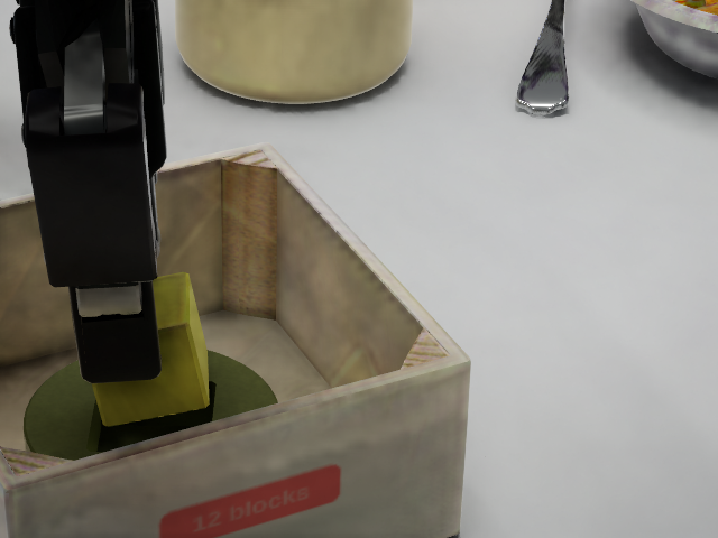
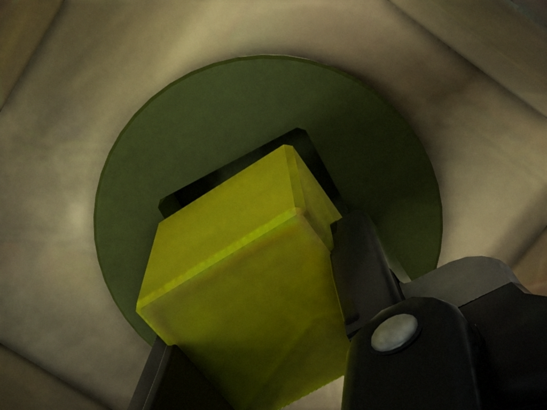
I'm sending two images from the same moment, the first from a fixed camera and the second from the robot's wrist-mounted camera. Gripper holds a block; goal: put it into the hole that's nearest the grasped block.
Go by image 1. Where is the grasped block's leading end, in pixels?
(156, 389)
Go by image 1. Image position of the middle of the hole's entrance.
(152, 415)
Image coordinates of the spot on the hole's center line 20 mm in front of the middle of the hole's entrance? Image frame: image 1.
(150, 358)
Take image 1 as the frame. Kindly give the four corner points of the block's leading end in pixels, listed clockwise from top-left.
(106, 371), (207, 351), (210, 409), (103, 429)
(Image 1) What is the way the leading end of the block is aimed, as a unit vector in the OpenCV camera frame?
[0.17, 0.85, 0.50]
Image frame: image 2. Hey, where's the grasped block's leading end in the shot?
(265, 241)
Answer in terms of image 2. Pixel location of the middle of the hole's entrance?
(267, 235)
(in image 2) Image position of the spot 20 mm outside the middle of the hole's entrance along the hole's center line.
(265, 267)
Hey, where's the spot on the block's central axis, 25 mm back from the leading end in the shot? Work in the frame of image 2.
(270, 317)
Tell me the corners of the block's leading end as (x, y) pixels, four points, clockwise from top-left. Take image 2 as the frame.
(154, 224), (289, 138), (371, 258), (244, 330)
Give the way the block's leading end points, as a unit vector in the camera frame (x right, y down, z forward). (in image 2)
[-0.04, -0.43, 0.90]
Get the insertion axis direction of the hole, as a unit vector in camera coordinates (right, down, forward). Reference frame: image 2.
[0.01, -0.24, 0.97]
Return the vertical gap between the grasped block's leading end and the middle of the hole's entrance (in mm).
9.6 mm
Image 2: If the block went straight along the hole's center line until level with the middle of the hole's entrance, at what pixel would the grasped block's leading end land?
(266, 227)
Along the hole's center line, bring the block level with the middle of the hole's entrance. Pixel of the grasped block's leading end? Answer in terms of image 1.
(157, 416)
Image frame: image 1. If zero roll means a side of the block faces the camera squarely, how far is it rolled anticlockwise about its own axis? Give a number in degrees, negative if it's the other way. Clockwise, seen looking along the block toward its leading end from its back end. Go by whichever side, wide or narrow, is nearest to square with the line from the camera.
-8
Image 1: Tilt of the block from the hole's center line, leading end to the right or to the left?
right
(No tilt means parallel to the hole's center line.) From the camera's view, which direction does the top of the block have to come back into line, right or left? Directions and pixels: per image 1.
Right
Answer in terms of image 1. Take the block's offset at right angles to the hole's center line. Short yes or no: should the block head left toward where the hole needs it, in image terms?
Yes
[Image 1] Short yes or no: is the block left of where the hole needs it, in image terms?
No
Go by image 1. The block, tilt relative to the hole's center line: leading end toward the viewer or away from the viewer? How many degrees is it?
toward, 4°
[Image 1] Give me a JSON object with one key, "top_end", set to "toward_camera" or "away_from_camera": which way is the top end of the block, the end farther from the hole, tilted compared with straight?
{"top_end": "away_from_camera"}
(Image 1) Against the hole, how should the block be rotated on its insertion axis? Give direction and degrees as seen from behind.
Clockwise 5°
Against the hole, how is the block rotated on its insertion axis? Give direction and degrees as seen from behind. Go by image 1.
Anticlockwise 5°
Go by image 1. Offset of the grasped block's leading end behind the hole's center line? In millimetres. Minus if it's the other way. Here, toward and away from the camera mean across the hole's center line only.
-0.7
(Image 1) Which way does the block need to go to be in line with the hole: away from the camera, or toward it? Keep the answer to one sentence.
It needs to go away from the camera.
